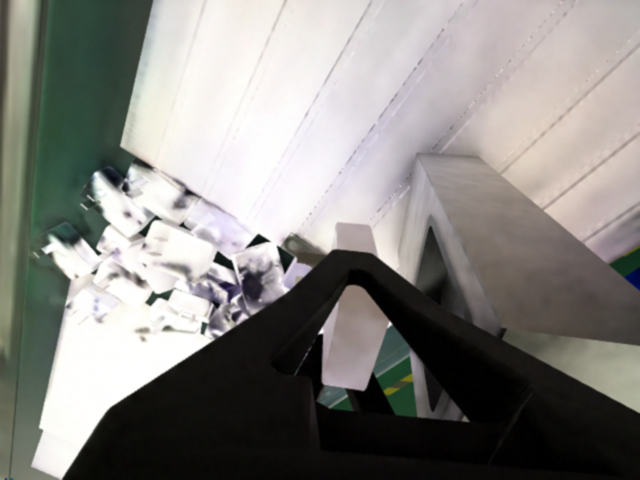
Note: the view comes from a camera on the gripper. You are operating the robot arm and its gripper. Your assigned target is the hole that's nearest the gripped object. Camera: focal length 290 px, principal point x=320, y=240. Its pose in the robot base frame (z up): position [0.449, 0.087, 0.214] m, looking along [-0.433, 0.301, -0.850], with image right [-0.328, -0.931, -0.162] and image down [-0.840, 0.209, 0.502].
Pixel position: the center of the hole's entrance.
x=430, y=307
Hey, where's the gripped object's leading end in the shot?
x=367, y=297
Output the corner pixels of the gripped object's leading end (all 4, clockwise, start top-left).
x=370, y=221, x=393, y=312, x=364, y=396, x=353, y=289
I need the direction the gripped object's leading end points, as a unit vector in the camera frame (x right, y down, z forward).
[0.99, 0.13, 0.03]
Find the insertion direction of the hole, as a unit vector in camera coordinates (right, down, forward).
[0.99, 0.10, -0.13]
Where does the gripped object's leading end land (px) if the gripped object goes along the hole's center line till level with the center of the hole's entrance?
x=430, y=305
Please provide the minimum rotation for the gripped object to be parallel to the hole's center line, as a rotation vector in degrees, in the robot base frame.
[-7, 3, 6]
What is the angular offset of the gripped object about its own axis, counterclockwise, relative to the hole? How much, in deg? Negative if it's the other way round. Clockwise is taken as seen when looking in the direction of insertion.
1
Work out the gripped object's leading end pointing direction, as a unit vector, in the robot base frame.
[-0.45, -0.89, -0.12]
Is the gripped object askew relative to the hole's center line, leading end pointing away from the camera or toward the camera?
away
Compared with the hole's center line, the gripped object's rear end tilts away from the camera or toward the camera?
toward
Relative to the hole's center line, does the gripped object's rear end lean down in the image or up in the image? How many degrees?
0°
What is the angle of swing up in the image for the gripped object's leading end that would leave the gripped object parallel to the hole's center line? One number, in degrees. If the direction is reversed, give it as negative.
0
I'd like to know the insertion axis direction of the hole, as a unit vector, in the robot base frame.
[-0.35, -0.94, 0.00]
